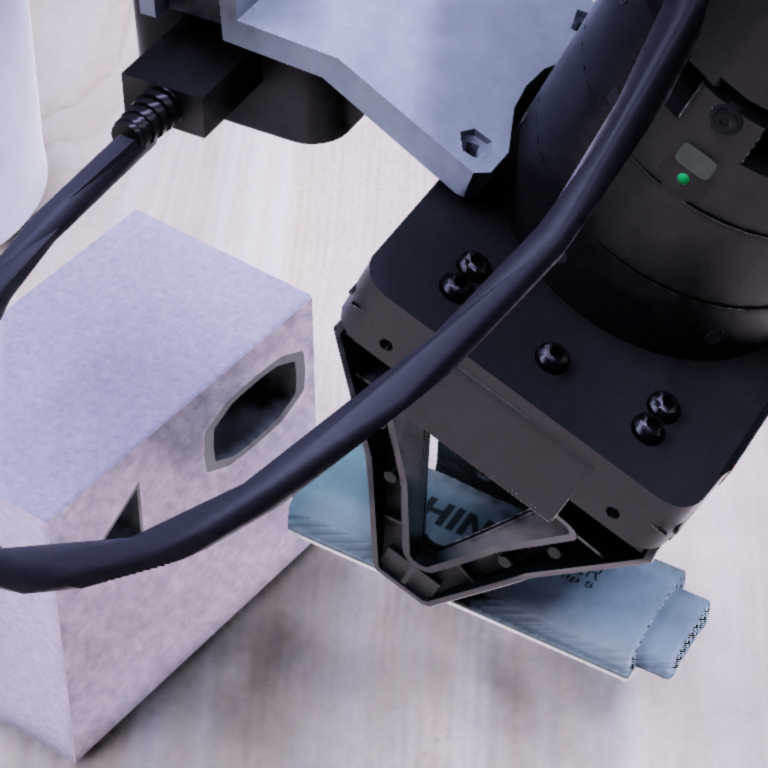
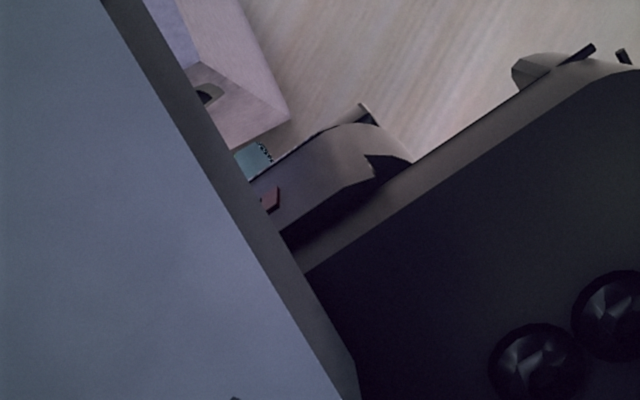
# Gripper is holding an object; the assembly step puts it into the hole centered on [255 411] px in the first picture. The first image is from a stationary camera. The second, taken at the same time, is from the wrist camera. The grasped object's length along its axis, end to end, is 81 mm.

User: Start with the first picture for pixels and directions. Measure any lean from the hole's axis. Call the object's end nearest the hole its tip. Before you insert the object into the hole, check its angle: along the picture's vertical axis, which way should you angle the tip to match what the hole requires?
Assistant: Up

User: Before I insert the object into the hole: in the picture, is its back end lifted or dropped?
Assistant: Lifted

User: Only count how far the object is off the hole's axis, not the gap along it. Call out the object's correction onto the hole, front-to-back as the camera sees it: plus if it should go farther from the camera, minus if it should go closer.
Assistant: -14.3 mm

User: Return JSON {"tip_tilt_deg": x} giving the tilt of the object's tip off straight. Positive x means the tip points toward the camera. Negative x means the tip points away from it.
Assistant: {"tip_tilt_deg": 7.3}

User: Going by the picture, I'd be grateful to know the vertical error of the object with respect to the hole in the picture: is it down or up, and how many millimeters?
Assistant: Down, 7.0 mm

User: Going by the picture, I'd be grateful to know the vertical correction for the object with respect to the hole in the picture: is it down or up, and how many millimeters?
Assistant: Up, 7.0 mm

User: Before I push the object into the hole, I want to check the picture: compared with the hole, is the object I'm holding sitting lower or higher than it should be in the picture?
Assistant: lower
